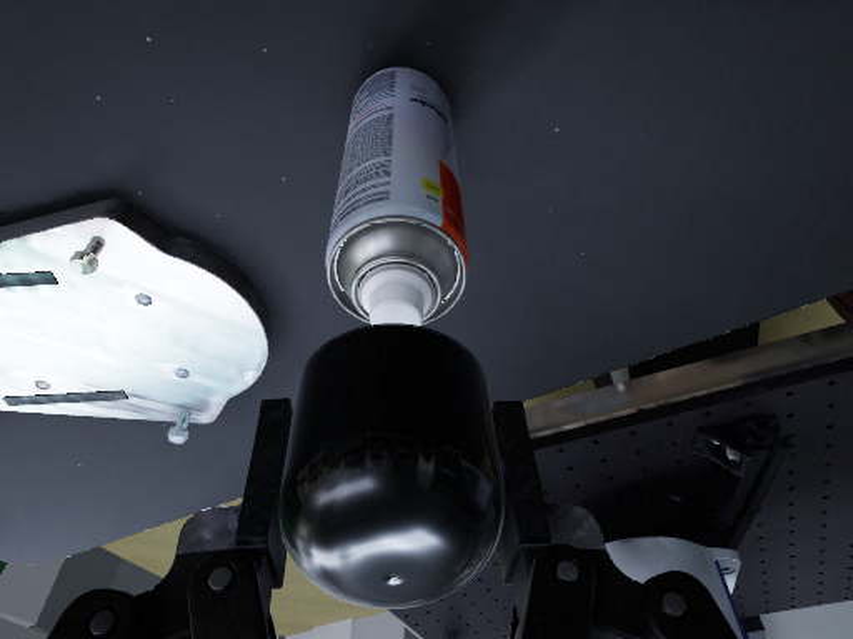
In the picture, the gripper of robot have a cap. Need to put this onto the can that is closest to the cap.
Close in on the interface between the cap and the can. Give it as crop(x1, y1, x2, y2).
crop(160, 109, 690, 639)
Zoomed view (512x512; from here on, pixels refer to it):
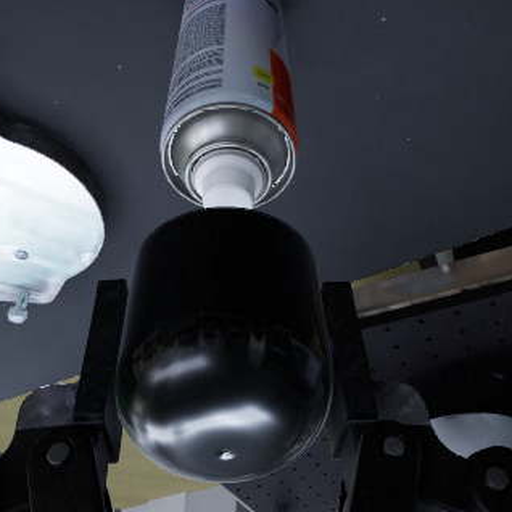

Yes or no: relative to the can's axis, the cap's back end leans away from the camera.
No

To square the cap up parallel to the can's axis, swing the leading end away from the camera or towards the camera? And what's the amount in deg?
Towards, 6.2°

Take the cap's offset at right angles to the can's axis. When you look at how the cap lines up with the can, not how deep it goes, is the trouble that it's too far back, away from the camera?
No

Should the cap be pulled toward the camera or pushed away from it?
pushed
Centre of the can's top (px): (228, 204)
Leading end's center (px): (225, 280)
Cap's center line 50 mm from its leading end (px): (225, 443)
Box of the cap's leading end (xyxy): [131, 205, 317, 341]
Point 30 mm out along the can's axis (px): (226, 272)
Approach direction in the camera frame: [-0.02, -0.67, 0.74]
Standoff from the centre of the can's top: 37.8 mm
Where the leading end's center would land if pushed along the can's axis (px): (227, 192)
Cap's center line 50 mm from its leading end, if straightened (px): (220, 456)
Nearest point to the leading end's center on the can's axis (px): (226, 292)
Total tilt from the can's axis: 6.3°
